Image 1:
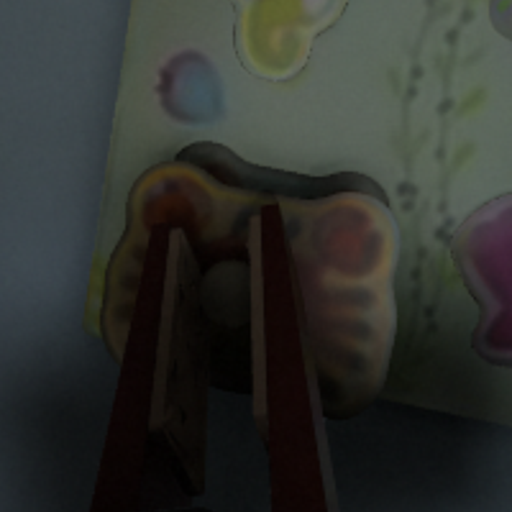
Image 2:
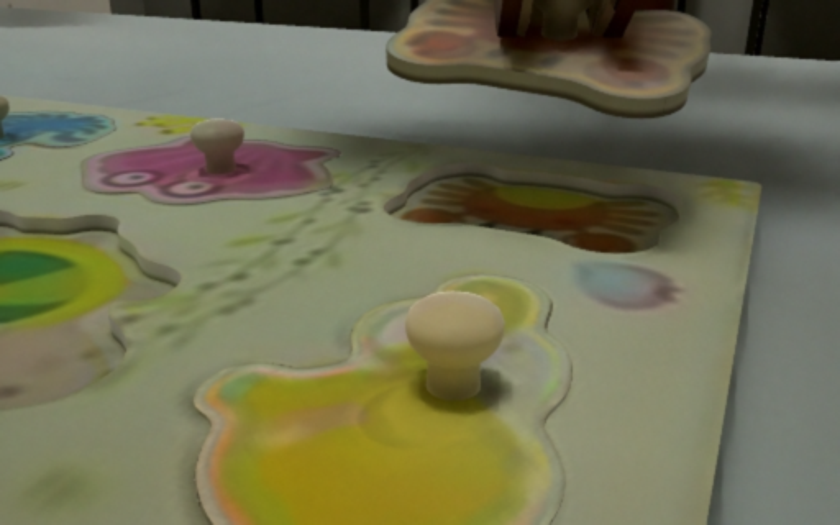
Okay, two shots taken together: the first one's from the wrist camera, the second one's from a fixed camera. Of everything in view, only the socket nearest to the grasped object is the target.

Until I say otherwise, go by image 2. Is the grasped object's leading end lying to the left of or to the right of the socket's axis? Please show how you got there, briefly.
Leading end at (547,53), socket at (532,201)
Gap along the axis ≈ 31.0 mm
Pushed straight in, it lands at (537,201)
Its miss has a component of 4.9 px right
Scale that way ≈ 4.73 px/mm
Offset = 4.9 / 4.73 = 1.0 mm
=> Right
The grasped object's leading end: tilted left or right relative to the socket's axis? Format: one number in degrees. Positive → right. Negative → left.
-1
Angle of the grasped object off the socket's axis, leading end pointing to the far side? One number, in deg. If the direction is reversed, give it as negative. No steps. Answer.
14
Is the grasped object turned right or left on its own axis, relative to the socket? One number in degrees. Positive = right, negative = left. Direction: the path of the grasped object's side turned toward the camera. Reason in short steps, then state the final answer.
Across its leading end, its midline runs from (409,32) to (703,76)
Matched to the socket, that would run from (412,29) to (702,80)
So it's rolled about 3° right
=> 3
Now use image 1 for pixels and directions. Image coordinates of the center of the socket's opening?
(267,241)
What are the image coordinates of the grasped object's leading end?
(251,282)
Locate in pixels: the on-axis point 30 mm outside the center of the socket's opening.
(256,279)
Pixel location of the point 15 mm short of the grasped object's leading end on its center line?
(239,288)
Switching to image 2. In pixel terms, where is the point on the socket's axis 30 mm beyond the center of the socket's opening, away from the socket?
(541,58)
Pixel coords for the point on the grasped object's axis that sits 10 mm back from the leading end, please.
(551,2)
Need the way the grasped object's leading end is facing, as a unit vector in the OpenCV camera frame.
[0.01, 0.79, 0.61]
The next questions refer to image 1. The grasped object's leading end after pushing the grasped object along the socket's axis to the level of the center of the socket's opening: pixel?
(263,242)
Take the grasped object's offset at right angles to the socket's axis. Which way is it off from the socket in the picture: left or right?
Left
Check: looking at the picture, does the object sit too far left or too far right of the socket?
Too far left
